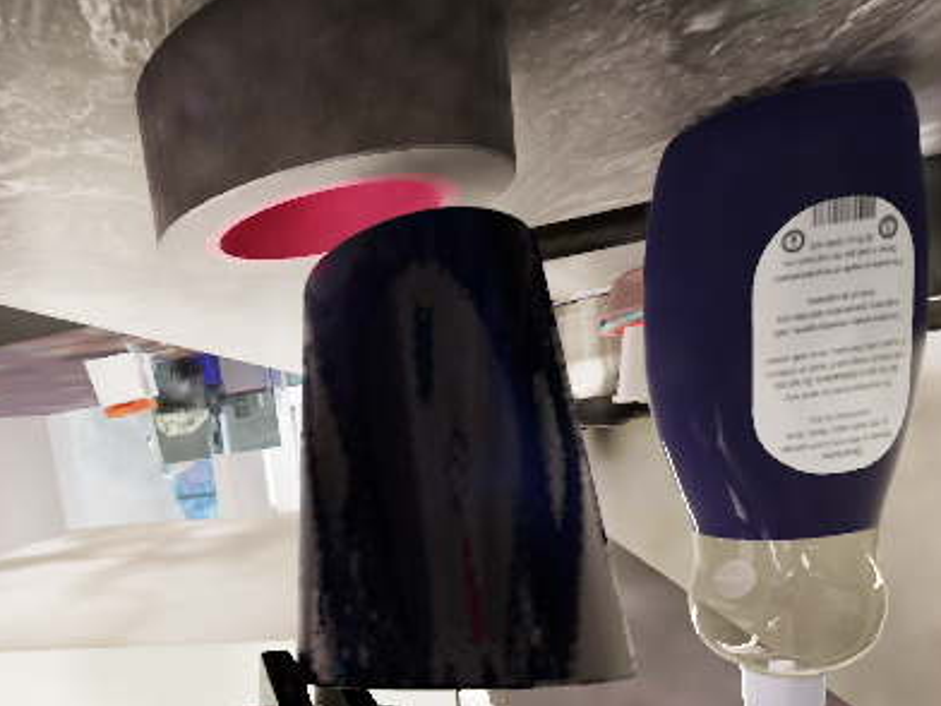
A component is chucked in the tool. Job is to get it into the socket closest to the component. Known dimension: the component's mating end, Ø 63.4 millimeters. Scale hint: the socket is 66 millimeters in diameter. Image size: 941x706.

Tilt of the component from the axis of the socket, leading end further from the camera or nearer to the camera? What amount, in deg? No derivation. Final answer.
further, 19.0°

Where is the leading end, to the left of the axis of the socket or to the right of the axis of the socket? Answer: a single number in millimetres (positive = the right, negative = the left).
22.2

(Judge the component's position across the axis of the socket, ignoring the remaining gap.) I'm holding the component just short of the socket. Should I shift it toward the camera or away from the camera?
I should shift it away from the camera.

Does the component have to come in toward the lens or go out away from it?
out
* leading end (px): (414, 274)
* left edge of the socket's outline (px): (222, 251)
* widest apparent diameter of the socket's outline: 230 px
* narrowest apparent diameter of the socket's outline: 61 px
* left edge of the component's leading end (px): (304, 295)
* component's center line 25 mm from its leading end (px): (422, 362)
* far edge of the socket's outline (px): (335, 251)
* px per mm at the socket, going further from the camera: 0.9
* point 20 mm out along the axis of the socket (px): (335, 295)
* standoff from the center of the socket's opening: 21.9 mm
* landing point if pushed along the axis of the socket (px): (406, 189)
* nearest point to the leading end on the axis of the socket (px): (335, 301)
